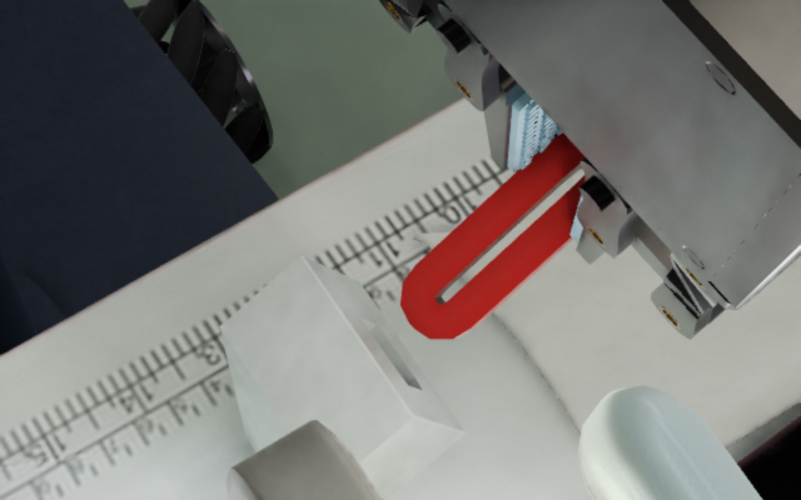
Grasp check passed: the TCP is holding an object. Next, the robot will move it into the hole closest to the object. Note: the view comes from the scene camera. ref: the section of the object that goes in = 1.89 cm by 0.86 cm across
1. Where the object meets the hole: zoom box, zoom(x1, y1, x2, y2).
zoom(300, 150, 630, 480)
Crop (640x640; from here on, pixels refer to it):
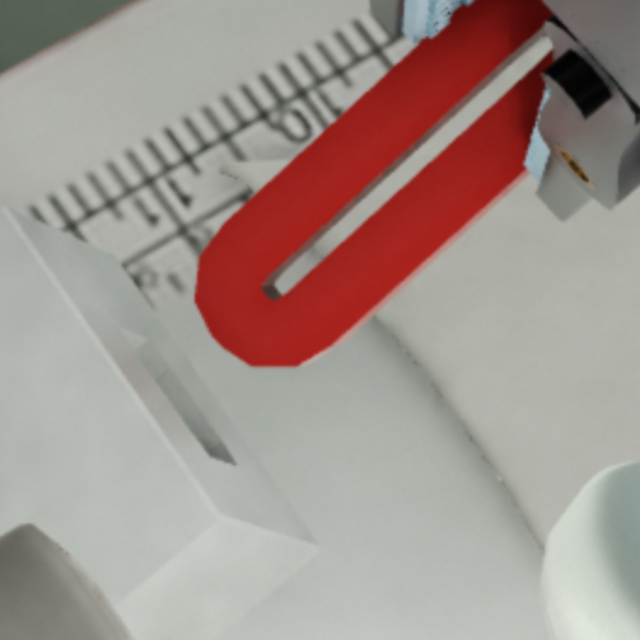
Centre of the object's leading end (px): [223, 338]
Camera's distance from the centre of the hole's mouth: 42.4 cm
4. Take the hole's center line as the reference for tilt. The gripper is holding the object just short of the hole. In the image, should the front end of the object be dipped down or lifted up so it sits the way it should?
up
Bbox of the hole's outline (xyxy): [116, 325, 240, 467]
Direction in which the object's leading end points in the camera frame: [-0.72, 0.67, 0.18]
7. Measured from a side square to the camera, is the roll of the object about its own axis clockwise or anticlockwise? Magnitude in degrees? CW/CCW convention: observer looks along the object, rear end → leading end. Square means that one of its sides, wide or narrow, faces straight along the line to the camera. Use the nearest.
Clockwise, 6.3°
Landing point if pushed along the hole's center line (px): [174, 380]
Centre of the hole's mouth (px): [178, 396]
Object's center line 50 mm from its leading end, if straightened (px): [549, 60]
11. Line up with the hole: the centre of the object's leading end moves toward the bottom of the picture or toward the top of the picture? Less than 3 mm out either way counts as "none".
none
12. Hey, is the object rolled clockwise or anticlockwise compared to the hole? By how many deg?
Anticlockwise, 17.0°
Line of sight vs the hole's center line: 76.8°
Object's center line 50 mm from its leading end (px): [540, 49]
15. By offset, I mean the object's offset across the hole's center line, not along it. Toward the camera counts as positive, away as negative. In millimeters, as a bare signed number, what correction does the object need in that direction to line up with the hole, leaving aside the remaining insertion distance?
3.8
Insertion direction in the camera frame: [-0.74, 0.64, 0.19]
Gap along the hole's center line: 7.7 mm
